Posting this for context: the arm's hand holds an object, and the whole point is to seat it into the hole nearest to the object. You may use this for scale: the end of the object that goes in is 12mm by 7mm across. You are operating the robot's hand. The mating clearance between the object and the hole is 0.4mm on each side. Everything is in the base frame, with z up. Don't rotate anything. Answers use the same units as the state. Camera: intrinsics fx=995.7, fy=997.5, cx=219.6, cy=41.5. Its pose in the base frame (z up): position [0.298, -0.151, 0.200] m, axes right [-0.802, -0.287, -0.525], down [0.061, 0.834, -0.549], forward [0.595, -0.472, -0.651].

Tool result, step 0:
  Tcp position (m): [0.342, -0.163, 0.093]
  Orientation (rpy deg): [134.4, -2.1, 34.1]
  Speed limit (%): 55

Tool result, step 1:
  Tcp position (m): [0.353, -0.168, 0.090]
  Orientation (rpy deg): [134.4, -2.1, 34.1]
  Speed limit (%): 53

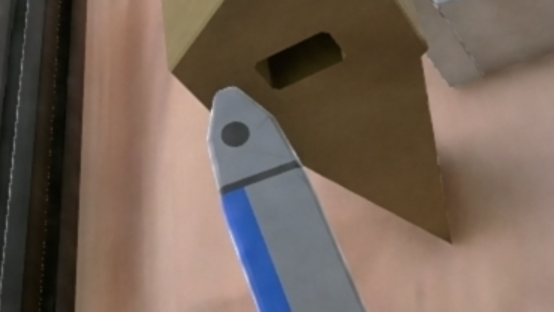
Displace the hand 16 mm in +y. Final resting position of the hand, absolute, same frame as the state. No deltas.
[0.353, -0.152, 0.090]

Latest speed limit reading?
53%

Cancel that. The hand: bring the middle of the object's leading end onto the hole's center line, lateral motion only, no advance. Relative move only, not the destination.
[-0.008, -0.004, -0.008]
